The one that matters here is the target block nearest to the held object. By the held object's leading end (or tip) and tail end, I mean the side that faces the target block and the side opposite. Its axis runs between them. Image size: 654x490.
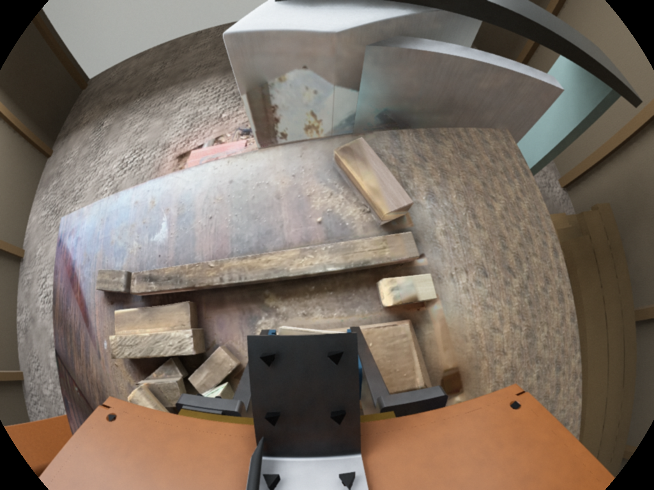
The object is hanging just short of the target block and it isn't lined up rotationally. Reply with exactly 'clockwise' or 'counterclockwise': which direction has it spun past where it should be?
clockwise
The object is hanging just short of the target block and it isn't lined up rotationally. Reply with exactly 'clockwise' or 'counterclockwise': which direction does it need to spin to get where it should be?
counterclockwise
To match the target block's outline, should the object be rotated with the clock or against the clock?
against
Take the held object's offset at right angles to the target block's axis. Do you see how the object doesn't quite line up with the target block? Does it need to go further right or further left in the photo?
It needs to go further right.
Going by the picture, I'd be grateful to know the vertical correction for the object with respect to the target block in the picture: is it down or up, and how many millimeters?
Down, 18.5 mm
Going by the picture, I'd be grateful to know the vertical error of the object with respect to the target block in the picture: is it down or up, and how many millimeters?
Up, 18.5 mm
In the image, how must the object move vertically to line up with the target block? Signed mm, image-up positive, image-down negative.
-18.5 mm
